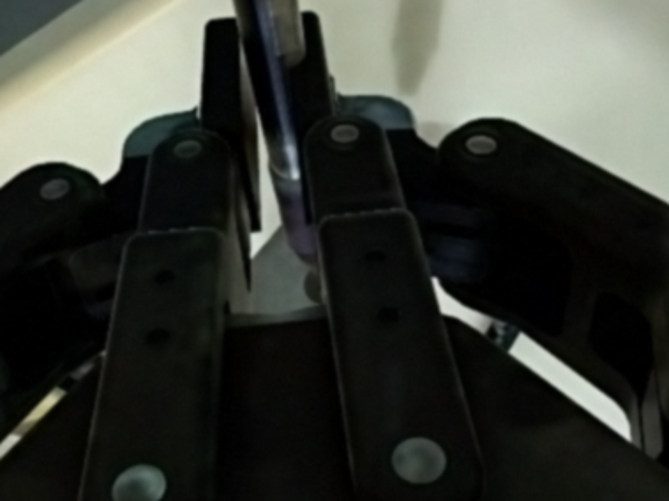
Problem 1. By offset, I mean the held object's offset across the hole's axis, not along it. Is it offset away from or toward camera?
Toward

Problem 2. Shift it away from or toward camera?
Away

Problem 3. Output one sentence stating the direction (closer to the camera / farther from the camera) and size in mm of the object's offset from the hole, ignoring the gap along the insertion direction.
The object is 1.4 mm closer to the camera.

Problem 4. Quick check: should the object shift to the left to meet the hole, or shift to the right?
It should shift to the right.

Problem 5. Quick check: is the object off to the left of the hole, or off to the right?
It's off to the left.

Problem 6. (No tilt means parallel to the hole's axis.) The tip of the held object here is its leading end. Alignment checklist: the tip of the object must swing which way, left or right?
right
